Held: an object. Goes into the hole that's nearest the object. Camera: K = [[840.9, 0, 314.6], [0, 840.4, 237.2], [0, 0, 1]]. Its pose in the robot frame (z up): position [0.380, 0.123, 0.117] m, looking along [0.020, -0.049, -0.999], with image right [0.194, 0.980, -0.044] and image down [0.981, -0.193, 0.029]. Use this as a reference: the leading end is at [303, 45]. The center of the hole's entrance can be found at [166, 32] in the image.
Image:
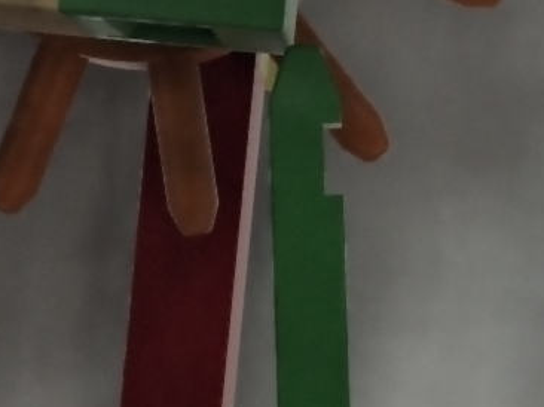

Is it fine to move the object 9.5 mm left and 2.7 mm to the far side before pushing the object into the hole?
Not yet. Swing the object's tail end 7.1° left, pivoting on its leading end. Then make that move, and slide it straight in.
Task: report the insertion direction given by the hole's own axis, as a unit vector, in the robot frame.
[-0.96, 0.29, 0.02]
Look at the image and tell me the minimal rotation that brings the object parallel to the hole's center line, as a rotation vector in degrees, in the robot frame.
[0, 0, -7]
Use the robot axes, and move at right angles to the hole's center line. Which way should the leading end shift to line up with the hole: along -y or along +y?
-y
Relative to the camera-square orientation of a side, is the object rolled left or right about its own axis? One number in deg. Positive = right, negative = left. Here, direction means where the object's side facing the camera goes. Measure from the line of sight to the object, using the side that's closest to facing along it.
-1.8
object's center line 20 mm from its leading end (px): [312, 332]
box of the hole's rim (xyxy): [113, 20, 215, 43]
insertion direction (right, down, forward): [0.10, -0.99, -0.05]
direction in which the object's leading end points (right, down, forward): [-0.03, -1.00, -0.04]
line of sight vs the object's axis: 79.6°
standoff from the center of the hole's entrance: 0.3 mm
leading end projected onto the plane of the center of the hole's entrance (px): [303, 41]
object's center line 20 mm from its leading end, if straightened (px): [276, 331]
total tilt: 7.2°
